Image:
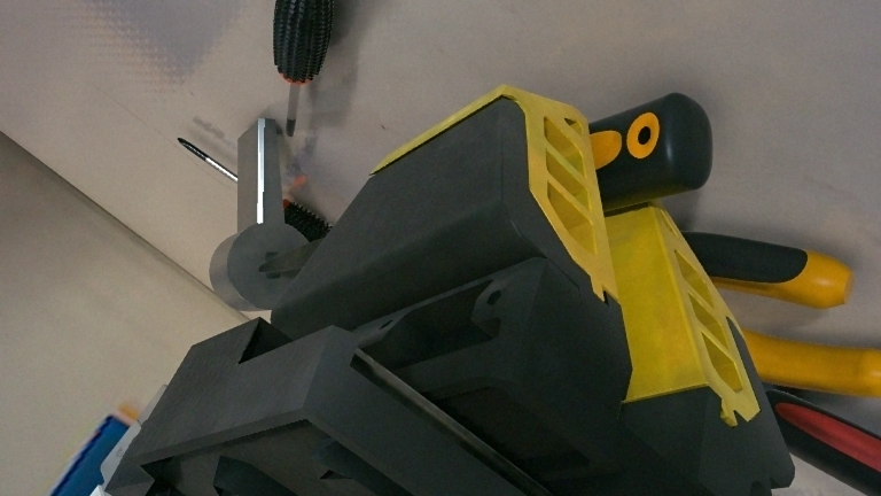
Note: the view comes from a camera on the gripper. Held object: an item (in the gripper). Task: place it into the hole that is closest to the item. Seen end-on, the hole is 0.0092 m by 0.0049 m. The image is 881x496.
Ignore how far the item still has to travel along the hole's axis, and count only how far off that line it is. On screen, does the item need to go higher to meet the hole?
Yes
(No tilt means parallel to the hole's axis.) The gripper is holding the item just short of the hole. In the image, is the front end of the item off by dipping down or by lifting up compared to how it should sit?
down
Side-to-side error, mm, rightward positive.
-4 mm
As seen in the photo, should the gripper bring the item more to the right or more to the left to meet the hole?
It should bring it more to the right.
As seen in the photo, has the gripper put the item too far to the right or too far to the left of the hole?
It has put it too far to the left.
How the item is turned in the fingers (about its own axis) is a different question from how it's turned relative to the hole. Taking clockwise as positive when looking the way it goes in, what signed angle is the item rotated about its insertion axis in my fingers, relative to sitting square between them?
-24°
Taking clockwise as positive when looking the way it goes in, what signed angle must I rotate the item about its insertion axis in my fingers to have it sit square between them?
24°
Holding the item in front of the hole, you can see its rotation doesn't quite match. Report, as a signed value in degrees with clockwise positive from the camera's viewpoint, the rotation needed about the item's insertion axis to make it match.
-13 degrees
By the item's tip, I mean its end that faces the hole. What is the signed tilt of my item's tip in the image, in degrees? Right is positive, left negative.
-15°
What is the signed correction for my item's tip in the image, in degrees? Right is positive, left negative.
15°
